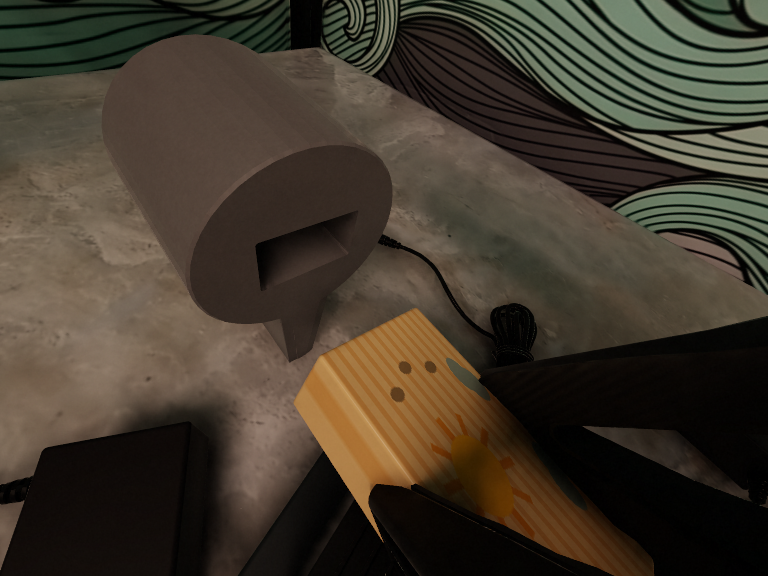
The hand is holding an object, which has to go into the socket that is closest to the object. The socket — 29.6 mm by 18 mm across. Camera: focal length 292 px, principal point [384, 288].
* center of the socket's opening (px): [310, 250]
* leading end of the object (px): [359, 349]
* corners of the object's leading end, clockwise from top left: [318, 354], [416, 305], [384, 346], [290, 402]
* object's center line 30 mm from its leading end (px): [463, 479]
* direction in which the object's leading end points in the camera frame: [-0.64, -0.70, 0.33]
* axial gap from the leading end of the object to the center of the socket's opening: 32 mm
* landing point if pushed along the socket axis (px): [281, 251]

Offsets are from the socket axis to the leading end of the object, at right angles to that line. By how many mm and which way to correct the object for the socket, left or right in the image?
6 mm right

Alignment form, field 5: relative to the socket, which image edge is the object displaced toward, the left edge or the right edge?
Left edge

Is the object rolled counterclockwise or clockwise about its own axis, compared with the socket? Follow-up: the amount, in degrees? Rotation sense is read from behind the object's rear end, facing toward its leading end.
clockwise, 16 degrees

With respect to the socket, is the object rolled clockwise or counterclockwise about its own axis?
clockwise

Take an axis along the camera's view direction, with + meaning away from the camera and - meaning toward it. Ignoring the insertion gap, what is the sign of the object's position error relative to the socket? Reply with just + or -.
-

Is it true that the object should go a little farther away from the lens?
Yes

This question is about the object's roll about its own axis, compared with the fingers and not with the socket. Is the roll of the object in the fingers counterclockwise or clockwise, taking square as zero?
clockwise
